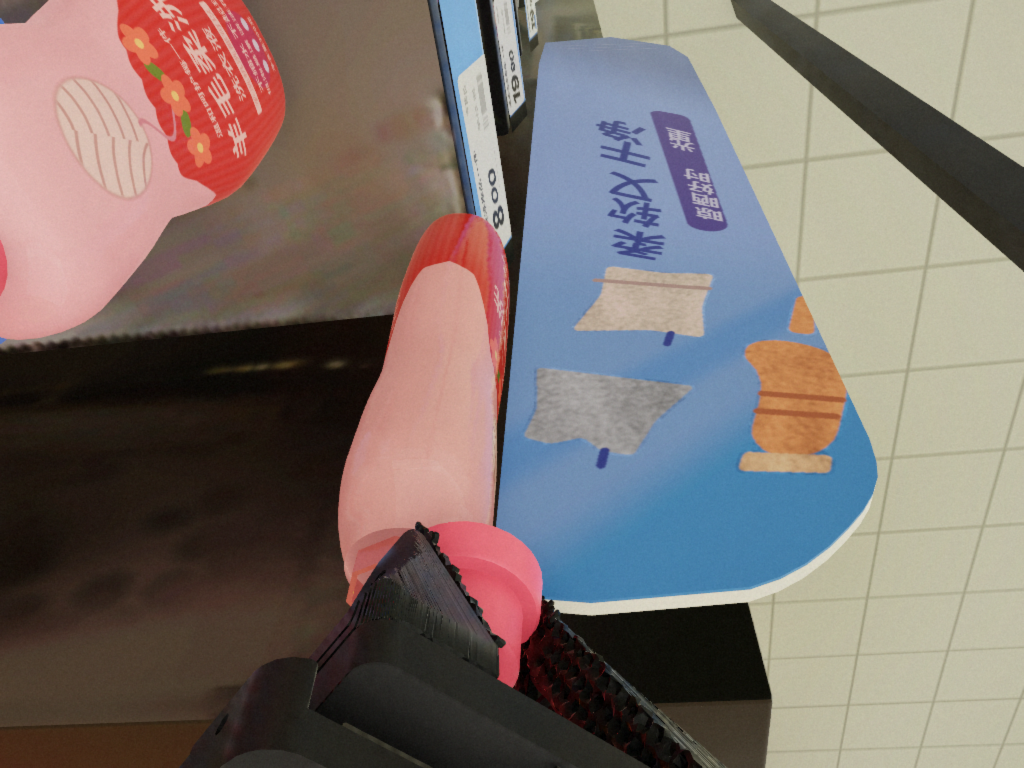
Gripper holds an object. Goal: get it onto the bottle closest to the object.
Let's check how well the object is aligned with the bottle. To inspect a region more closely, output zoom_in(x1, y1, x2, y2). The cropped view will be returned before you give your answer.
zoom_in(260, 300, 680, 720)
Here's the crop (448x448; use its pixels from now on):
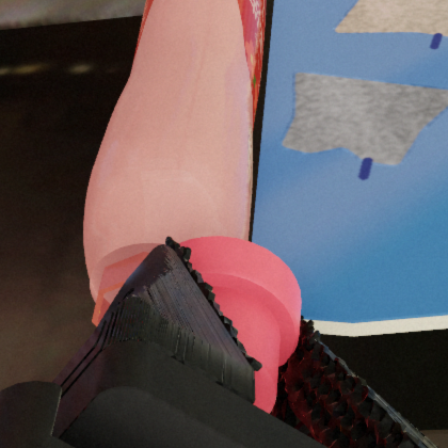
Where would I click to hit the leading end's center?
(222, 297)
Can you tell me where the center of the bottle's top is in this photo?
(151, 319)
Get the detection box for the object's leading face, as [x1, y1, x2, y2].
[143, 236, 300, 354]
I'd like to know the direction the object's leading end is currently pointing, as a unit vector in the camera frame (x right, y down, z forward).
[0.06, -0.49, 0.87]
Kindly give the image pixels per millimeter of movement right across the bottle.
4.1
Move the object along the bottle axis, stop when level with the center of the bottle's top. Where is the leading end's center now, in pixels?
(224, 278)
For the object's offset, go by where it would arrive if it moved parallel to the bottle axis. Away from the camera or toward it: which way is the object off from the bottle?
toward
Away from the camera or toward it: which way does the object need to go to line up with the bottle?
away
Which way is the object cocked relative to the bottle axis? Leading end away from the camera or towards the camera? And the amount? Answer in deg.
Away, 5 degrees
